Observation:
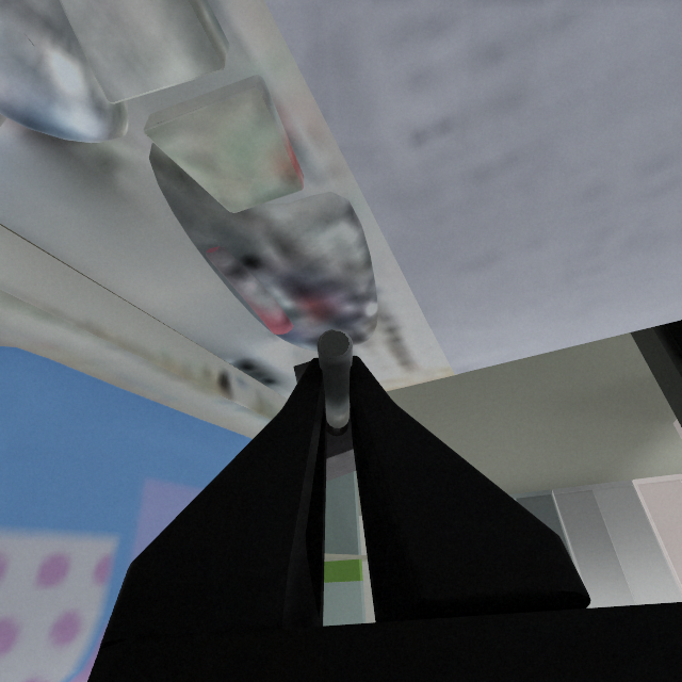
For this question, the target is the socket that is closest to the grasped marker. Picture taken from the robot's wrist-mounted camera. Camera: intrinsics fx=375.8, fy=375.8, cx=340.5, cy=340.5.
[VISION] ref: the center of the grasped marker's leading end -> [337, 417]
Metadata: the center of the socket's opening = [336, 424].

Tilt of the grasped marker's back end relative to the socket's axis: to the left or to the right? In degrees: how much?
Left, 1°
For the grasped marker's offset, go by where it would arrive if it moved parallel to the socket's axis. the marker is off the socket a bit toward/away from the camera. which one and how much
toward, 2.5 mm
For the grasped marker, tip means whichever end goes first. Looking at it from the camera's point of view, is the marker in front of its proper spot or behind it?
front
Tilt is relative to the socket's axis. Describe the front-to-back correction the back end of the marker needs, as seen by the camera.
Leaning away from the camera
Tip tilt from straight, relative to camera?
4° away from the camera.
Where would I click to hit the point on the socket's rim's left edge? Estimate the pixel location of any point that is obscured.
[325, 424]
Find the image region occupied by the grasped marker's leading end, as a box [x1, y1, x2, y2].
[326, 406, 348, 428]
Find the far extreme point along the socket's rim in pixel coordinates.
[336, 413]
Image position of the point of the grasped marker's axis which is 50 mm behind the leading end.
[335, 367]
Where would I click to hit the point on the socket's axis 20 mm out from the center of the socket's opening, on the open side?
[336, 407]
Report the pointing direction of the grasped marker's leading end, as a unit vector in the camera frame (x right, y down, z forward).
[0.00, 0.47, 0.88]
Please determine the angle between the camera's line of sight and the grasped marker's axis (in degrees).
16°
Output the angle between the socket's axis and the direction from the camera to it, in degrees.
19°
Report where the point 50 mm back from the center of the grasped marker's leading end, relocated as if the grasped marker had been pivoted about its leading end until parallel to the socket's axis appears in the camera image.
[337, 356]
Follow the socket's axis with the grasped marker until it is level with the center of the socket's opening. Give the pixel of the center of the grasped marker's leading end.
[337, 430]
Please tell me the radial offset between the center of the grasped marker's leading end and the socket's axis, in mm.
2.5 mm
